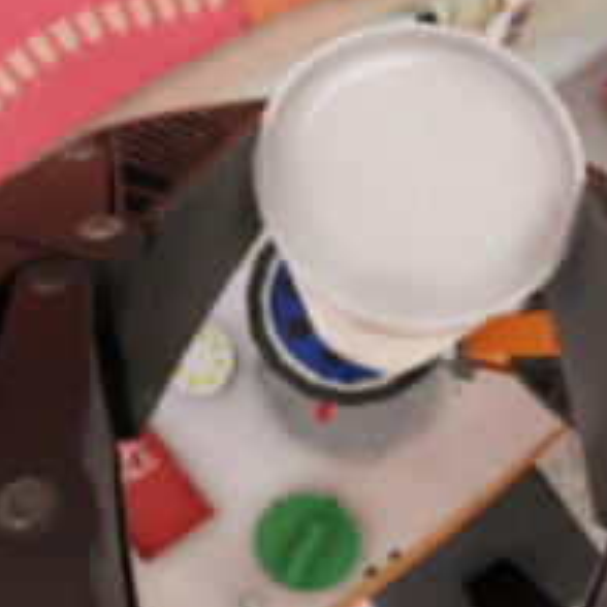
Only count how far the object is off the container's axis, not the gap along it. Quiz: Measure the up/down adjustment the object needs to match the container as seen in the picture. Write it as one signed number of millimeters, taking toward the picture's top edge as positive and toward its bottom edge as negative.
-3.9 mm
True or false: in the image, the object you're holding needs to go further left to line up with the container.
True
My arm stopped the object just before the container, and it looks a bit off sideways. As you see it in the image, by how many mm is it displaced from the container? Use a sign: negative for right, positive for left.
-13.0 mm
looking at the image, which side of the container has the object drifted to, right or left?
right
